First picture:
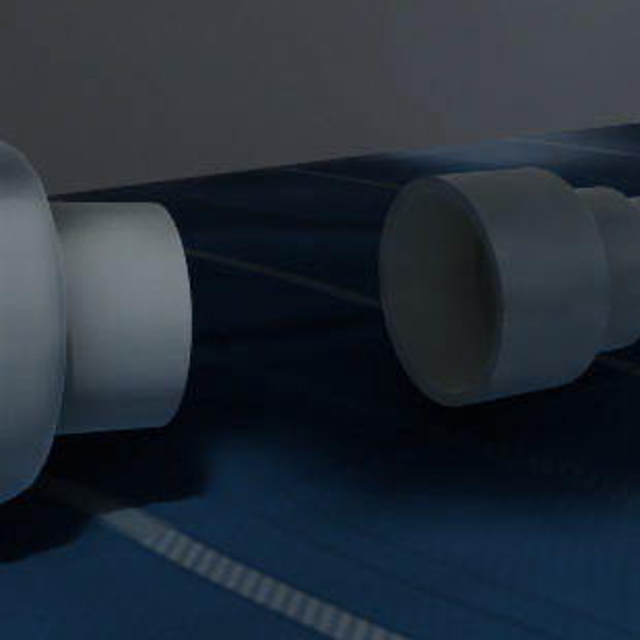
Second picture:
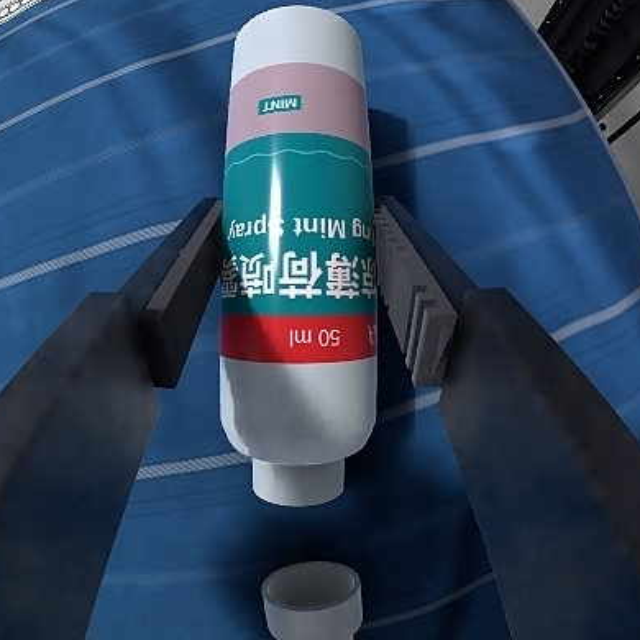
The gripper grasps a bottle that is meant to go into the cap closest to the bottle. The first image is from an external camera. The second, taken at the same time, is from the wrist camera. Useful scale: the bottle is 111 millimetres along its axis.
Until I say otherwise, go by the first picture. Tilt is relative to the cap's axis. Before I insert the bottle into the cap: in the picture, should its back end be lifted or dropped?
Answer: Dropped
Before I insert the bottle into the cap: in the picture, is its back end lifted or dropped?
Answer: Lifted
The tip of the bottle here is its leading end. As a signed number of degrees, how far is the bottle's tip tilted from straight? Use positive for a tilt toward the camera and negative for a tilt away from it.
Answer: +4°
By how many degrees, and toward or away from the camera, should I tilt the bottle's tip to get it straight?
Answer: 4 degrees, away from the camera.
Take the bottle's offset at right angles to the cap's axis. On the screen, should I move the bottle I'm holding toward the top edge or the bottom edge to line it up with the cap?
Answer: bottom
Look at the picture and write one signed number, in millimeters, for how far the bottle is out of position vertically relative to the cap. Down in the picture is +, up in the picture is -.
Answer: -1.6 mm
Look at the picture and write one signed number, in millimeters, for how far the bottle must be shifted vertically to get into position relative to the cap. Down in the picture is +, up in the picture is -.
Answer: +1.6 mm
